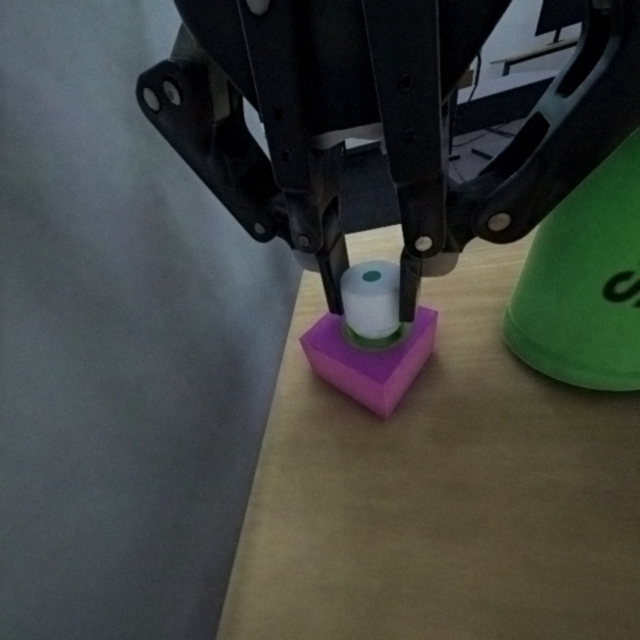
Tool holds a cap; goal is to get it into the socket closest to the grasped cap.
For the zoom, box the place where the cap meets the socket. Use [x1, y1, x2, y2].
[330, 270, 450, 390]
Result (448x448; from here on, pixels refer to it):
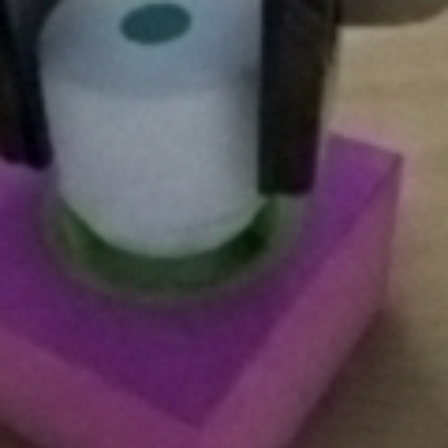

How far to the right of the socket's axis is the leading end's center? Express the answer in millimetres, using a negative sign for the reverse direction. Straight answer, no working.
0.1

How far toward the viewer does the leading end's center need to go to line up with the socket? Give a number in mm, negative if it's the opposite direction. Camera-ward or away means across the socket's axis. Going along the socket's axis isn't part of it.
-2.3

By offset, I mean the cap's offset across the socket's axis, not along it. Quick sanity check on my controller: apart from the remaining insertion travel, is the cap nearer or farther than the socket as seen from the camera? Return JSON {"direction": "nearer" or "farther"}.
{"direction": "nearer"}

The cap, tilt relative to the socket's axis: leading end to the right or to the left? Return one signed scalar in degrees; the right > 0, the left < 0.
-1

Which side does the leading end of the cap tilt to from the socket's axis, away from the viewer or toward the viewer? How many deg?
0 deg

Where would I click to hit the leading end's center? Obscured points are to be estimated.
[168, 191]

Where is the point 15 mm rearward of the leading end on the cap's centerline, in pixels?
[162, 109]

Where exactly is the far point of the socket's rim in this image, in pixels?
[160, 134]

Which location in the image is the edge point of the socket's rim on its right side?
[279, 192]

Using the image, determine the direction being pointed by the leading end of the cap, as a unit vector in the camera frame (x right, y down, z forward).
[0.21, 0.72, 0.66]

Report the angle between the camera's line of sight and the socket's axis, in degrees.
45

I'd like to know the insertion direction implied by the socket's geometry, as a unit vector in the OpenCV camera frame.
[0.23, 0.72, 0.66]

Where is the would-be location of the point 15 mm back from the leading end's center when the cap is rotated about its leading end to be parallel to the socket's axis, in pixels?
[159, 110]

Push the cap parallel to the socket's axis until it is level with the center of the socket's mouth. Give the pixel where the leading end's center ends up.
[170, 214]
